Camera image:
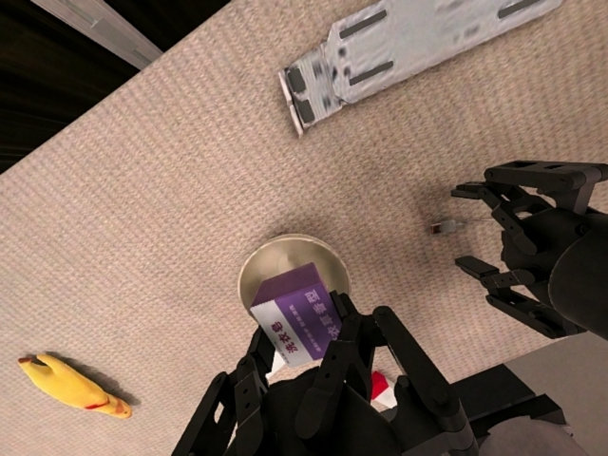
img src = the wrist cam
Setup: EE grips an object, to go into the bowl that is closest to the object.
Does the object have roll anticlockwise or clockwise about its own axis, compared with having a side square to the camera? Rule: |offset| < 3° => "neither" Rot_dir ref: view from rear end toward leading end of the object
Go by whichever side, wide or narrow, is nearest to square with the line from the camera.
anticlockwise
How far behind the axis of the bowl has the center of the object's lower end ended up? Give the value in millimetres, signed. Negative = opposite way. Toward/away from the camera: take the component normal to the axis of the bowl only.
7
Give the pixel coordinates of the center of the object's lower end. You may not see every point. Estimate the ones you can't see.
(301, 297)
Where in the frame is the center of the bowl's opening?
(294, 291)
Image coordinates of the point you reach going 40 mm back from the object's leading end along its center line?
(300, 327)
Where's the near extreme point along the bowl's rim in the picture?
(295, 239)
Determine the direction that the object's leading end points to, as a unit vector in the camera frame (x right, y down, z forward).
[0.02, -0.27, 0.96]
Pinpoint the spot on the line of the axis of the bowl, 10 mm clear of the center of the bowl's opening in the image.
(294, 297)
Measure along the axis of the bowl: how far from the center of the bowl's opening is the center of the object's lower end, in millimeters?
2 mm
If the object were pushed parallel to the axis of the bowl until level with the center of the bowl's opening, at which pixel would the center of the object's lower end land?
(301, 296)
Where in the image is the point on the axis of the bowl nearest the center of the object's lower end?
(294, 292)
